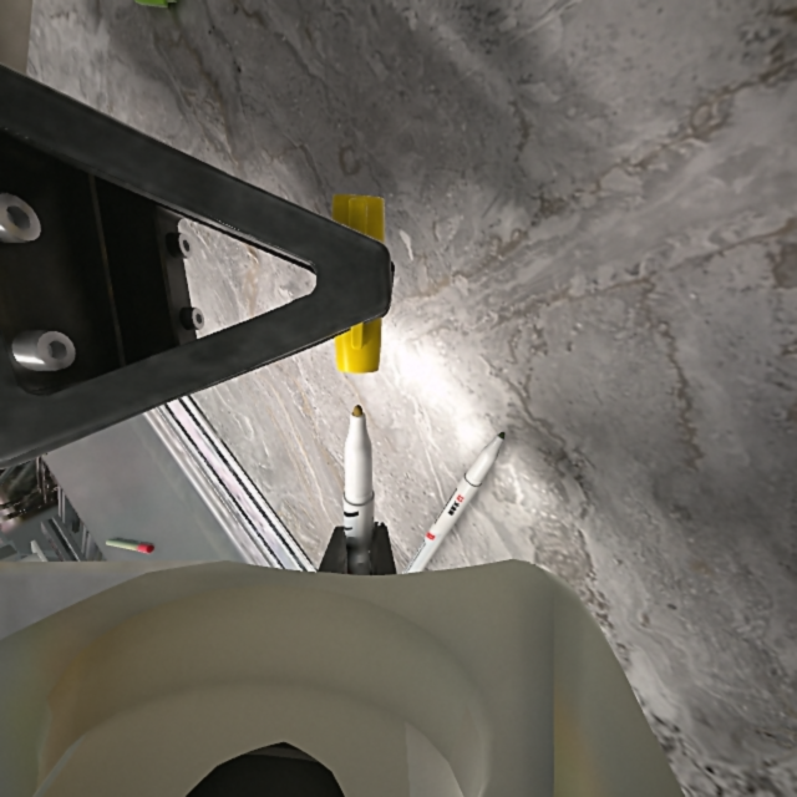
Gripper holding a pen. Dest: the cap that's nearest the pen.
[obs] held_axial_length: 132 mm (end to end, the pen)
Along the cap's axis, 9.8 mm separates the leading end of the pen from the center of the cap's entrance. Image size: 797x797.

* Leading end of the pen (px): [357, 405]
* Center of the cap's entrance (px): [358, 369]
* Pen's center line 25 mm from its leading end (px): [358, 476]
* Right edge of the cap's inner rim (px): [376, 369]
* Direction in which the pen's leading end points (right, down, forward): [0.05, -0.89, -0.46]
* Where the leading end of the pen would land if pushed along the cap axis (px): [358, 369]
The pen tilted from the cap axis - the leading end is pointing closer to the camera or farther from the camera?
Closer
